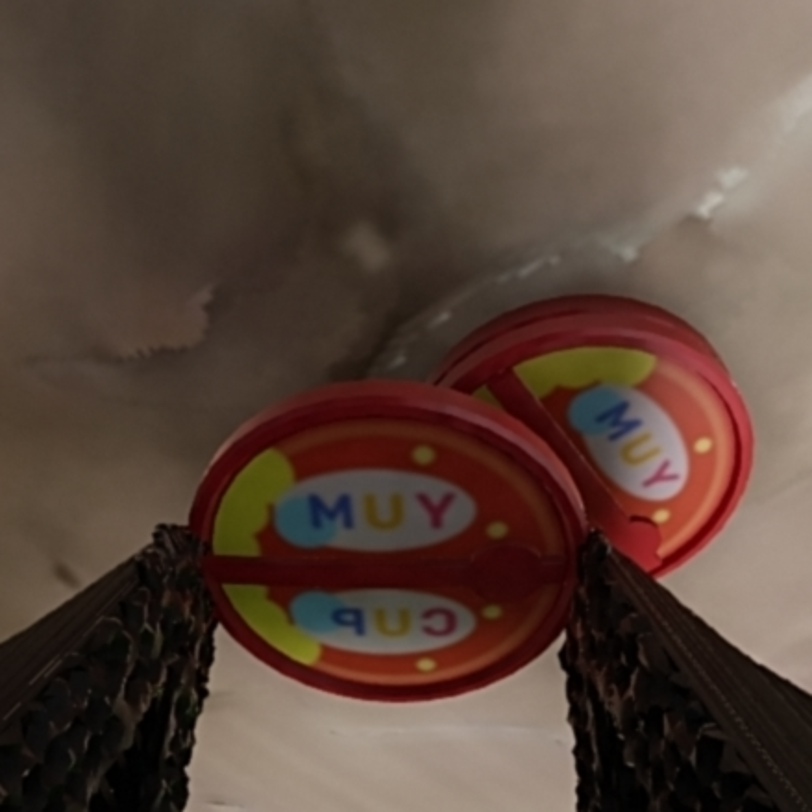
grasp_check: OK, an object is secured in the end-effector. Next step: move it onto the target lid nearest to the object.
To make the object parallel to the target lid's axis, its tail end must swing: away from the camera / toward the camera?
away
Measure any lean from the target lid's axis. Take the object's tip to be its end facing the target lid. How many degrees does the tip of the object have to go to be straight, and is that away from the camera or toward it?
5°, toward the camera
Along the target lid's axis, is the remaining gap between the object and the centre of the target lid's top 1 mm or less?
no
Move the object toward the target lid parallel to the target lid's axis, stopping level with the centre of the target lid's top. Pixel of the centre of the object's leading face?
(395, 487)
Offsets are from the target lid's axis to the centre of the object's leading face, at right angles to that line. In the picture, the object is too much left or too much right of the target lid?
Too much left
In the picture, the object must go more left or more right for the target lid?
More right
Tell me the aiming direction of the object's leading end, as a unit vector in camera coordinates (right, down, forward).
[0.05, -0.36, 0.93]
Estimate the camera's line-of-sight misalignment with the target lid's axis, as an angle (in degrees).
41
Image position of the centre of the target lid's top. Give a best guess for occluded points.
(584, 486)
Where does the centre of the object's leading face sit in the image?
(388, 554)
